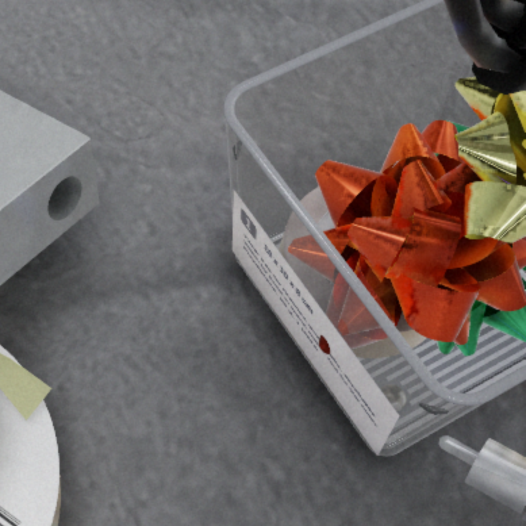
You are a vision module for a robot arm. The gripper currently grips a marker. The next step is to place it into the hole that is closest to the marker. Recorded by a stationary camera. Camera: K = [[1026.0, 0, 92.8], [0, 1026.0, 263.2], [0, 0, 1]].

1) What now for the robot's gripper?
Swing the marker's back end 6 deg toward the camera, pivoting on its leading end. Move the marker 4.6 mm up in the image and 2.9 mm away from the camera. Then slide it straight in.
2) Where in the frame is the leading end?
(439, 439)
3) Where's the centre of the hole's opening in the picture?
(65, 198)
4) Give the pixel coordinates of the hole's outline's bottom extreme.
(52, 219)
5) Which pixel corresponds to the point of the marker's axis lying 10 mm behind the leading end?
(482, 462)
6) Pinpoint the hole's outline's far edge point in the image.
(76, 205)
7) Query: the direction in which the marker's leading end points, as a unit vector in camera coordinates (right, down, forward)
[-0.78, -0.44, 0.44]
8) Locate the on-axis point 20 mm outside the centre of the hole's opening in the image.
(116, 228)
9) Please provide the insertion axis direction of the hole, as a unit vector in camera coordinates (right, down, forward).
[-0.73, -0.45, 0.52]
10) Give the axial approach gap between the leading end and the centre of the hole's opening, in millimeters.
122.6
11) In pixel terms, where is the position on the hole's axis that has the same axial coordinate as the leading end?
(452, 422)
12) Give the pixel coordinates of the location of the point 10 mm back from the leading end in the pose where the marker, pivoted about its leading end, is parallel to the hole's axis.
(481, 463)
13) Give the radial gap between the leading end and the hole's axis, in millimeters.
5.5
